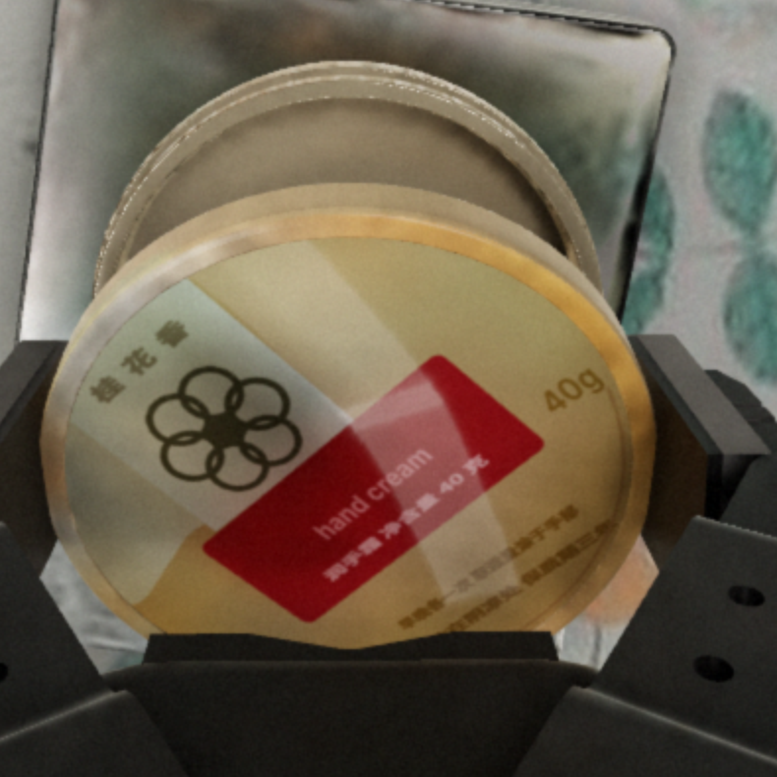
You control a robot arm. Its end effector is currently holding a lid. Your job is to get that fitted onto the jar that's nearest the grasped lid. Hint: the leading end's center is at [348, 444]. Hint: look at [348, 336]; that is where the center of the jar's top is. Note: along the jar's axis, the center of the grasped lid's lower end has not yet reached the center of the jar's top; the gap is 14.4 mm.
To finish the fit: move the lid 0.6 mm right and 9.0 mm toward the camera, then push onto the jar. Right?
Not yet. Tilt the lid's tail end 14.6° toward the camera, pivoting on its leading end. Then make that move, and push it straight on.
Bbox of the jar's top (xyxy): [88, 79, 606, 575]
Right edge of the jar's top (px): [608, 327]
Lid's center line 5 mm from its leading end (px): [348, 472]
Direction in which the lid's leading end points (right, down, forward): [0.00, -0.41, 0.91]
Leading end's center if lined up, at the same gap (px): [350, 376]
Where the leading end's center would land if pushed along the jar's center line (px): [346, 398]
